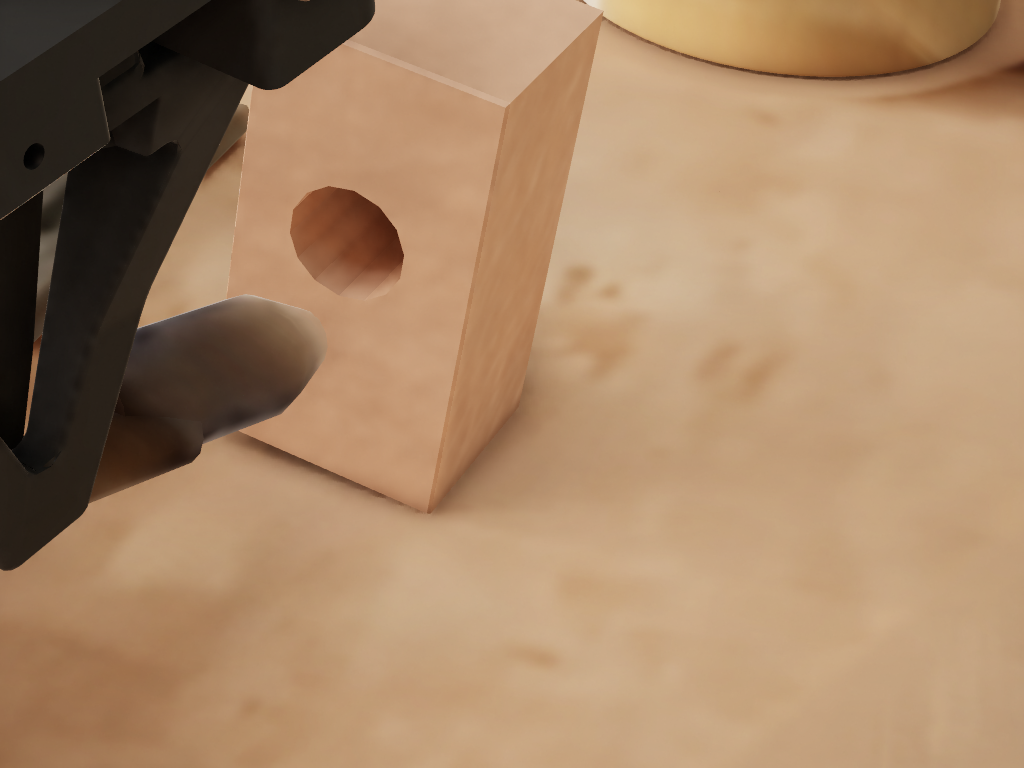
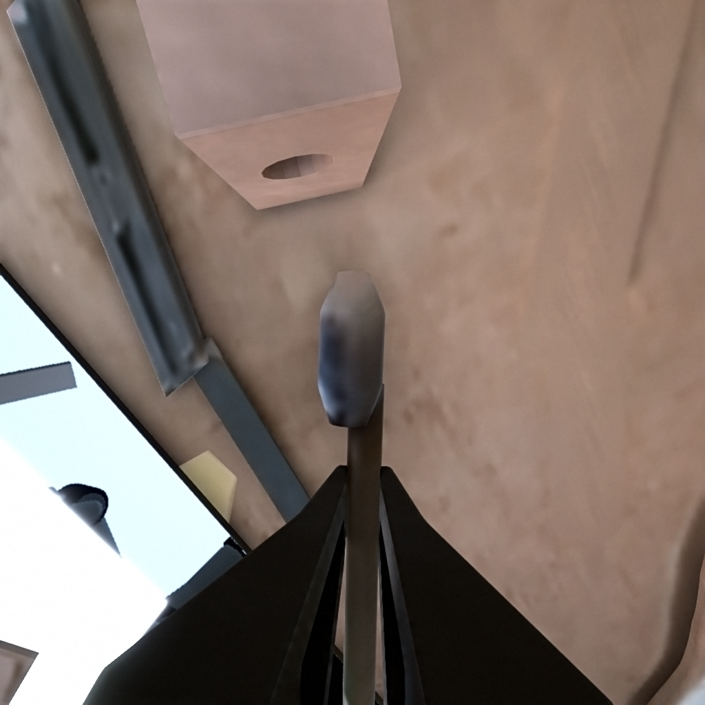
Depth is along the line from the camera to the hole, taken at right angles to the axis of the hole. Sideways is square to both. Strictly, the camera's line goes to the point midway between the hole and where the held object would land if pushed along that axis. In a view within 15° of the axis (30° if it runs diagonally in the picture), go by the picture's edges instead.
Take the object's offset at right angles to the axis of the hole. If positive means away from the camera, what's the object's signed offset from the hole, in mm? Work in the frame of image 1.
-7.4 mm

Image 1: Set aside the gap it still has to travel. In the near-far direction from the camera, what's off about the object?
It's too near the camera.

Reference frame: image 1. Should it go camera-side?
No.

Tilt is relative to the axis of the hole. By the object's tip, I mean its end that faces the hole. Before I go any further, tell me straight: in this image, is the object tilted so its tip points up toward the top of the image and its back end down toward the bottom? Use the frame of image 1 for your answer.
No

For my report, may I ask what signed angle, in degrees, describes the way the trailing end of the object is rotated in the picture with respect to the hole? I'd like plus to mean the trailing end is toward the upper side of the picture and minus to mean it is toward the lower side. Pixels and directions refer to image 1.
+17°

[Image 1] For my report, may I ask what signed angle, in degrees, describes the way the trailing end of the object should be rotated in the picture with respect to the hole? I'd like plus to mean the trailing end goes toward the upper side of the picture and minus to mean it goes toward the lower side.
-17°
